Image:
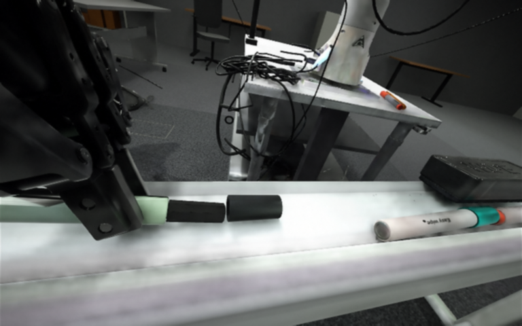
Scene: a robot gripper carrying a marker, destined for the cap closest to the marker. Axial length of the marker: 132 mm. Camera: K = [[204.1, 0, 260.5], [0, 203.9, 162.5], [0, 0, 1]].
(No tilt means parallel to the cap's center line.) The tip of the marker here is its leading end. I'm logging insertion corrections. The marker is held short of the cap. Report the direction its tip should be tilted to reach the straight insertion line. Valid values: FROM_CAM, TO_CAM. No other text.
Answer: TO_CAM

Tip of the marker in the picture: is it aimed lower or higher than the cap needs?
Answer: lower

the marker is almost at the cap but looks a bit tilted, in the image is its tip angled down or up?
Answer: its tip is angled down.

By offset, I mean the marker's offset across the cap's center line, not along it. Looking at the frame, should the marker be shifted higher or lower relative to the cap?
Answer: Higher
